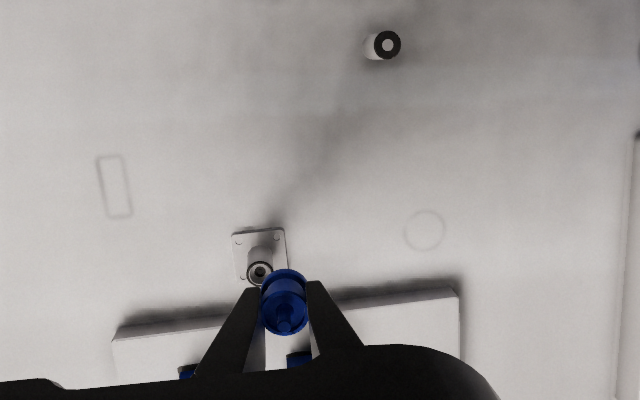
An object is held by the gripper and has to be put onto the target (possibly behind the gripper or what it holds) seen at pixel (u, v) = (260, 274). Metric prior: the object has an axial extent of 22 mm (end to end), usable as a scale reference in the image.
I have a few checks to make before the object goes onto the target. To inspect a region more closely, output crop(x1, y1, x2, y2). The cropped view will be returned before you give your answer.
crop(220, 220, 350, 350)
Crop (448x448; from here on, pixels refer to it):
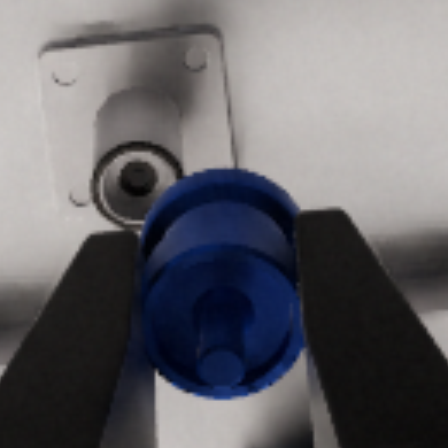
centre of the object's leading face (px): [225, 244]
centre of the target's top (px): [138, 188]
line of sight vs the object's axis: 24°
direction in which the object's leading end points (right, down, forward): [-0.05, -0.25, 0.97]
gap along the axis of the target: 6.5 mm
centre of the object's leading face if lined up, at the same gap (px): [138, 217]
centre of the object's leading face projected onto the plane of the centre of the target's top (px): [221, 214]
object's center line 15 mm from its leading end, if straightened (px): [233, 324]
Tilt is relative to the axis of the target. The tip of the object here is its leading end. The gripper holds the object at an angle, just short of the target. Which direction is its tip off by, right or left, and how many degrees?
Right, 3 degrees
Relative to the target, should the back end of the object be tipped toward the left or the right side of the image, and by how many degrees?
Toward the right side, 3 degrees
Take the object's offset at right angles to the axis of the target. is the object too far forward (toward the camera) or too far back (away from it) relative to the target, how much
too far back, 3.0 mm
